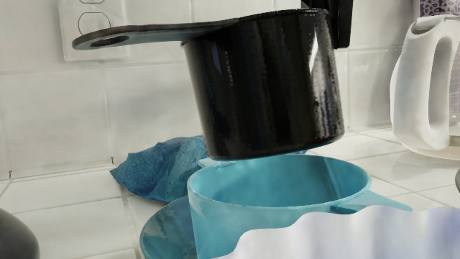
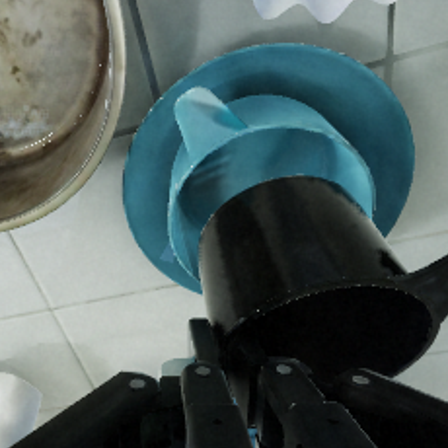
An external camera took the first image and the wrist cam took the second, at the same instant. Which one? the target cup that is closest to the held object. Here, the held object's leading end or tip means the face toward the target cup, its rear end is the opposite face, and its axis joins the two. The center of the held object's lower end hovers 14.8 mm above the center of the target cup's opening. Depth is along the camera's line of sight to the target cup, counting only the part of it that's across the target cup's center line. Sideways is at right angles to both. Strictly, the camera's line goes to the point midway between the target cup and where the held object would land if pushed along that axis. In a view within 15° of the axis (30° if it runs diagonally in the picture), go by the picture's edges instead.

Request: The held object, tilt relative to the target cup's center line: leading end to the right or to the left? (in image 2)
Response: left
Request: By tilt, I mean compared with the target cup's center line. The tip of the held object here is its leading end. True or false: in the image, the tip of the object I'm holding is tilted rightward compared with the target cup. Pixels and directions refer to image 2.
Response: False
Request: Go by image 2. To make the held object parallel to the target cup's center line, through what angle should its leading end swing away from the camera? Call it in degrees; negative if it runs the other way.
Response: 10
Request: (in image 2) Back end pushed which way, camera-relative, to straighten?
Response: Toward the camera.
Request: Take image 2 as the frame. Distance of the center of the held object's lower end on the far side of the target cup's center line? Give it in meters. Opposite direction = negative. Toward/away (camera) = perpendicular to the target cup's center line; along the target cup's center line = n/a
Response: -0.0012
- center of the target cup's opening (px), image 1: x=276, y=176
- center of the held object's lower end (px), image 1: x=275, y=148
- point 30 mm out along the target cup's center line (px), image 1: x=273, y=119
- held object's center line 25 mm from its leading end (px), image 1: x=267, y=100
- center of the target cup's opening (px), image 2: x=269, y=223
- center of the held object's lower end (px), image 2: x=275, y=238
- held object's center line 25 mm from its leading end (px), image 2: x=292, y=280
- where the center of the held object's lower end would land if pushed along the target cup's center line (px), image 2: x=269, y=220
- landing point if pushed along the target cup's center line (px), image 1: x=277, y=176
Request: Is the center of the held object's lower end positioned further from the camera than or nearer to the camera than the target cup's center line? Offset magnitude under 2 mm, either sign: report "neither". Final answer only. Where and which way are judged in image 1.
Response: neither
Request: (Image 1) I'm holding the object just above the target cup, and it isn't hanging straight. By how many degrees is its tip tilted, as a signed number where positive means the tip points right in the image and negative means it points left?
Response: 7°
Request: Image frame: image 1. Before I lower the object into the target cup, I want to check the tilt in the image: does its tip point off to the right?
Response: Yes
